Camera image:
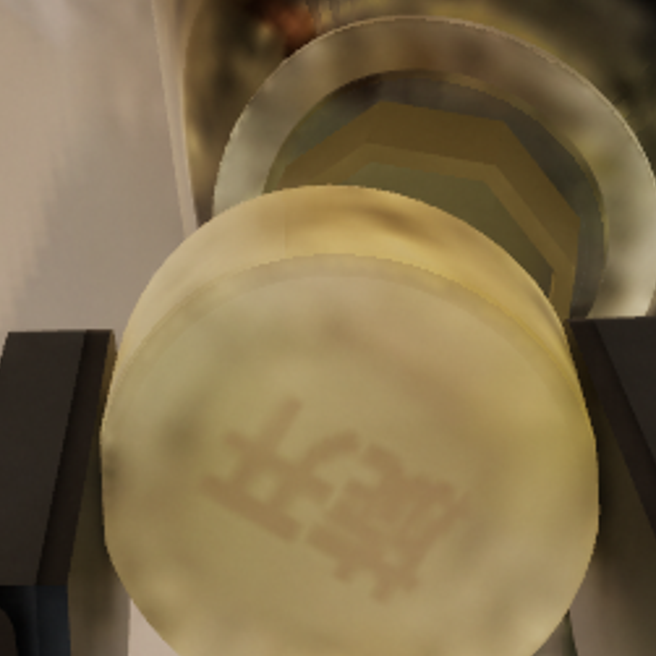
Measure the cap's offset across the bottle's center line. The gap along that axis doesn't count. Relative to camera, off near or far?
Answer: Near

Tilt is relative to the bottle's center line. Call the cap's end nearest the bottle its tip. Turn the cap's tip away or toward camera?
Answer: toward

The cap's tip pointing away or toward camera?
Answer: away

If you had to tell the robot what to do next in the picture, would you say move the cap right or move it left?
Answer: I'd say move it right.

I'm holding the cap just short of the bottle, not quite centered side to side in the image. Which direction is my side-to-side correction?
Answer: Rightward.

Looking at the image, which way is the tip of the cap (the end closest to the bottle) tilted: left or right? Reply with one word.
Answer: left
